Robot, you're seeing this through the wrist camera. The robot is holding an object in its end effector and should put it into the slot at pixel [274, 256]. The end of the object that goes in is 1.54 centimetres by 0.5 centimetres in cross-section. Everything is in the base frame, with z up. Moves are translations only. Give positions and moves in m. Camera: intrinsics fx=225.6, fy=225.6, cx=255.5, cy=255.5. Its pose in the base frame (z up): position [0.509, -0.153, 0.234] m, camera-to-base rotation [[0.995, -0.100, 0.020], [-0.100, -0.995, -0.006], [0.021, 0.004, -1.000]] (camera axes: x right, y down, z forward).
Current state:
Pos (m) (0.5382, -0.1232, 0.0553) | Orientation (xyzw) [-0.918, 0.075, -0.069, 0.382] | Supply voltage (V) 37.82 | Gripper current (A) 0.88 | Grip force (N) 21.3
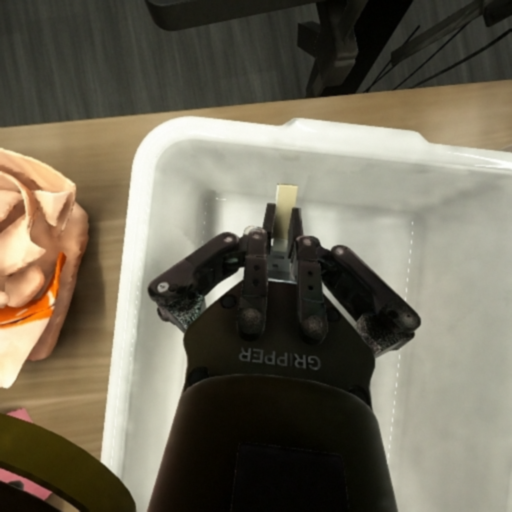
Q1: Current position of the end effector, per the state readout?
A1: (0.5382, -0.1232, 0.0553)

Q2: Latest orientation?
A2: [-0.918, 0.075, -0.069, 0.382]
